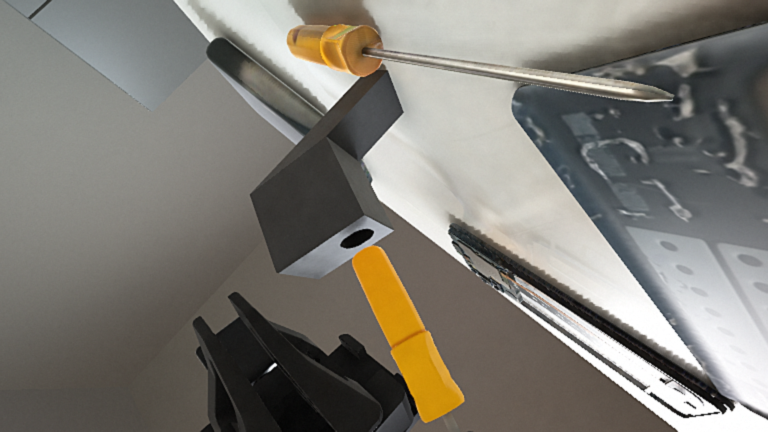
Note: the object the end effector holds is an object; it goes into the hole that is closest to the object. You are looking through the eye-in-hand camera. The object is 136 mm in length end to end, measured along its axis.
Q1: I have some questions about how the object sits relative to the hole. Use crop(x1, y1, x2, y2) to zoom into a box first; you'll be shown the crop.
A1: crop(290, 190, 460, 360)
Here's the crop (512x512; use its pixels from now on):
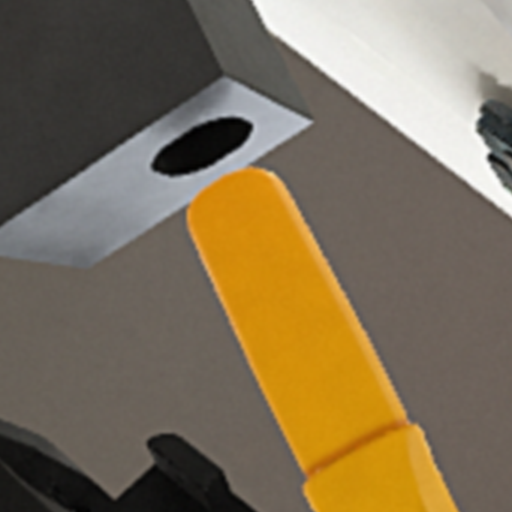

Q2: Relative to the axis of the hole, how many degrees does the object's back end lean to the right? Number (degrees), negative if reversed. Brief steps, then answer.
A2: Leading end at x=226, y=187
30 mm back along its center line: x=356, y=445
If it were straight, that would be at x=349, y=449
The difference has a component of 8.2 px to the right
At about 10.31 px/mm, that's 8.2 / 10.31 = 0.8 mm
Its back end leans asin(0.8 / 30) = 2° that way, so its leading end points to the left
Answer: +2

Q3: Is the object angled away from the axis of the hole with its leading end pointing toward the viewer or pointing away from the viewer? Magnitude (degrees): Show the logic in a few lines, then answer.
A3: If it were straight, the object would be seen about 69° from end-on
It's seen about 70° from end-on
Its back end leans 70 - 69 = 1° away from the viewer, so its leading end points toward the viewer
Answer: toward, 1°

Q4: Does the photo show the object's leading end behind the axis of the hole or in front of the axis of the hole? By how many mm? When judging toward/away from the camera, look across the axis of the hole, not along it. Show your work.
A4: Leading end at x=226, y=187, hole at x=202, y=147
Gap along the axis ≈ 7.4 mm
Pushed straight in, it lands at x=200, y=130
Its miss has a component of 16.4 px toward the viewer
Scale that way ≈ 3.51 px/mm
Offset = 16.4 / 3.51 = 4.7 mm
Answer: in front, 4.7 mm
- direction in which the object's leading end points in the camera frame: [-0.44, -0.80, 0.40]
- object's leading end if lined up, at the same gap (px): x=228, y=202
